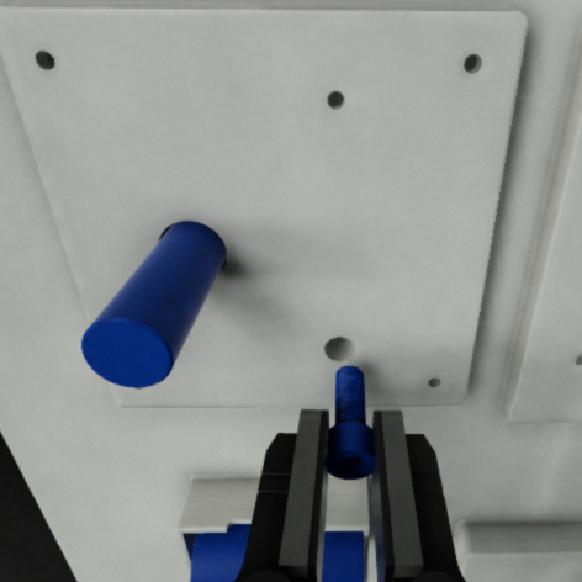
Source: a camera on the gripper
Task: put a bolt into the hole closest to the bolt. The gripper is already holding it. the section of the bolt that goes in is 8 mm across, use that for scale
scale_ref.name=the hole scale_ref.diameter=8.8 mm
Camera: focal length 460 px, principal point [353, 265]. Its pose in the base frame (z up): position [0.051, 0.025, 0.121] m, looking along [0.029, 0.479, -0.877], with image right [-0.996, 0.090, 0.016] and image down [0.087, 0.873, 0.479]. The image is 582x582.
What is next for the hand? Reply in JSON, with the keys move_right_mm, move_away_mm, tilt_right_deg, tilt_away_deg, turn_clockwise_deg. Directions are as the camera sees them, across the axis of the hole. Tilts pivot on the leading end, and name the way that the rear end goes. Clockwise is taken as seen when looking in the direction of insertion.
{"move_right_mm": -2.8, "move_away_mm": -4.5, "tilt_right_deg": 0, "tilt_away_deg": -6, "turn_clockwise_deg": 0}

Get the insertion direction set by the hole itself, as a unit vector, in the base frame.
[0.00, 0.00, -1.00]

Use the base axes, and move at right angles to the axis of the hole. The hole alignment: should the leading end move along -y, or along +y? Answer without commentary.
-y

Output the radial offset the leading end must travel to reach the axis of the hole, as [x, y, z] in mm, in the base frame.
[2.4, -4.7, 0.0]

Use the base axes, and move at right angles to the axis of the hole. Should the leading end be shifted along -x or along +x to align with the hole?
+x
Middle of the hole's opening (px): [340, 349]
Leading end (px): [349, 374]
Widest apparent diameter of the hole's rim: 30 px
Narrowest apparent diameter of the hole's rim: 24 px
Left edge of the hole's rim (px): [324, 349]
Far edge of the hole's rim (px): [340, 361]
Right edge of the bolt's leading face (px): [364, 374]
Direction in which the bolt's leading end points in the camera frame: [-0.02, -0.57, 0.82]
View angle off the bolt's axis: 48.1°
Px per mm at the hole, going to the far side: 2.7
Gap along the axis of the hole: 6 mm
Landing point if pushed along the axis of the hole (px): [349, 361]
